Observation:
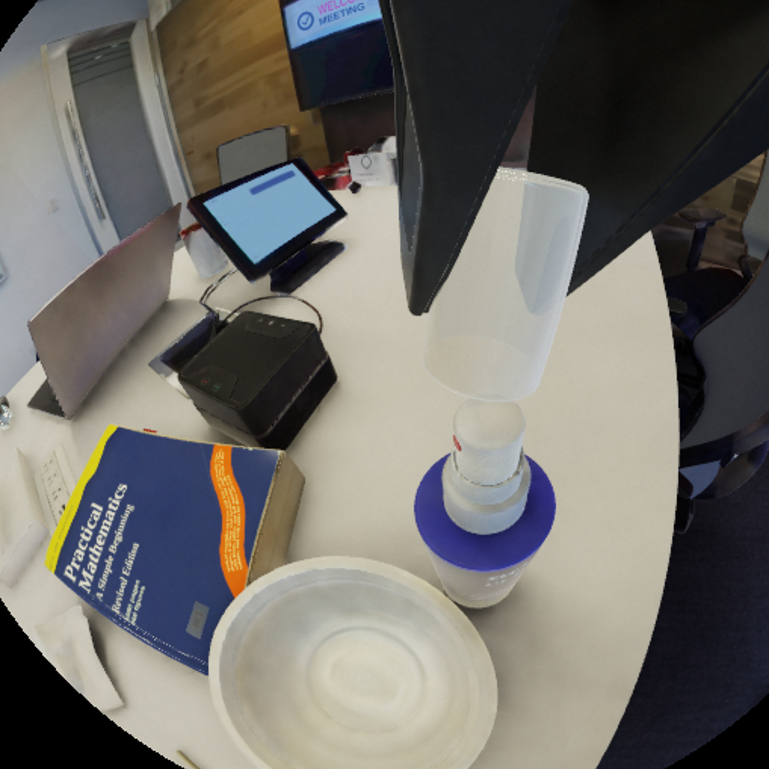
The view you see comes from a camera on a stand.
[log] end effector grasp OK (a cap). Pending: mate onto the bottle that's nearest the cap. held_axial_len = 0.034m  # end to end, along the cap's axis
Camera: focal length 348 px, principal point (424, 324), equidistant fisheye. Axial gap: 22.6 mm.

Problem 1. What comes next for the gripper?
Tilt the cap's tail end 11.4 deg left and 13.3 deg to the near side, pivoting on its leading end. Move the cap 0.0018 m right and 0.0044 m to the far side. Then guide it straight on.
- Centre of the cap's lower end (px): (481, 364)
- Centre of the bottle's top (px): (489, 419)
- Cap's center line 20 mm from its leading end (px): (505, 258)
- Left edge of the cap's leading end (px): (422, 353)
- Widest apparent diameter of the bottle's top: 73 px
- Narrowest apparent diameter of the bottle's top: 58 px
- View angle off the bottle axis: 36.8 deg
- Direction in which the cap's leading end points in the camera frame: [-0.12, 0.89, 0.43]
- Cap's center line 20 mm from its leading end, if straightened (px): (480, 267)
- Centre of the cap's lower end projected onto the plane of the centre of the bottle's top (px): (481, 434)
